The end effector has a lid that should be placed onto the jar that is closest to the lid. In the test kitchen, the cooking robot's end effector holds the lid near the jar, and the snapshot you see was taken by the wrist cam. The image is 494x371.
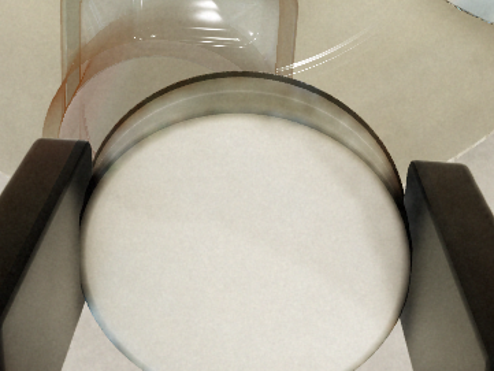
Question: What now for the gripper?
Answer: Move the lid 13 mm left and 1 mm to the near side. Then guide it straight on.
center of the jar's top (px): (161, 155)
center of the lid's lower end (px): (241, 219)
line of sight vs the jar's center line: 28.1°
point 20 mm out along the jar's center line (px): (144, 227)
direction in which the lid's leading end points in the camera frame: [0.09, -0.29, 0.95]
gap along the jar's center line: 13 mm
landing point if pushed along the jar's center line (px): (242, 173)
